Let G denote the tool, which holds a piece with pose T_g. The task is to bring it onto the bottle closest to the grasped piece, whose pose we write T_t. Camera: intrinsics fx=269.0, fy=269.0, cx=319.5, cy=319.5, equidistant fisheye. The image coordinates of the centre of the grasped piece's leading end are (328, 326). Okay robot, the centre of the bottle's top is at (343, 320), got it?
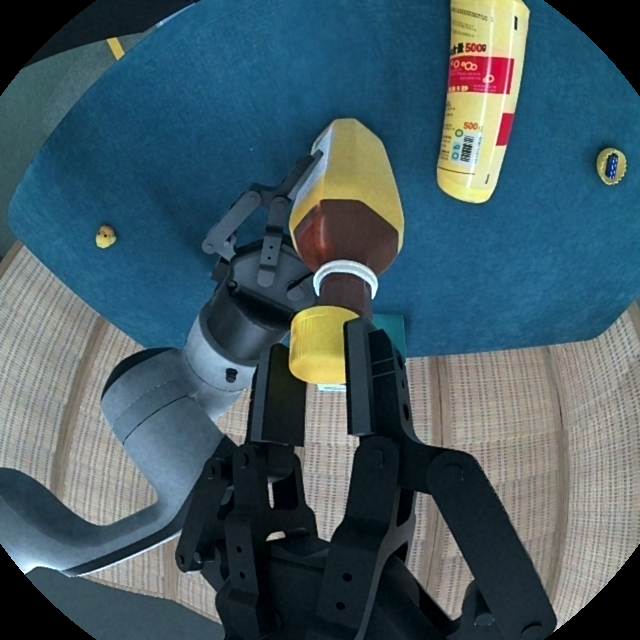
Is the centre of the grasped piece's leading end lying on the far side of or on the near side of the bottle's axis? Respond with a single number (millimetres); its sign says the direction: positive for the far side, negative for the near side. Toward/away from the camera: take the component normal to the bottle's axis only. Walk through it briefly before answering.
Leading end at (328, 326), bottle at (343, 320)
Gap along the axis ≈ 6.9 mm
Pushed straight on, it lands at (329, 312)
Its miss has a component of 7.1 px to the near side
Scale that way ≈ 1.29 px/mm
Offset = 7.1 / 1.29 = 5.5 mm
Answer: -5.5
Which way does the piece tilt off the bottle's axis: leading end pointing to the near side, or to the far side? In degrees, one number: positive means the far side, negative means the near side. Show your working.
If it were straight, the piece would be seen about 59° from end-on
It's seen about 58° from end-on
Its tail end leans 59 - 58 = 1° to the near side, so its leading end points to the far side
Answer: 1
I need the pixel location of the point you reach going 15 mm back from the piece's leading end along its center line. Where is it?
(328, 360)
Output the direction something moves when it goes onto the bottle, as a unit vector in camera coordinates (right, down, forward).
[0.09, -0.84, 0.53]
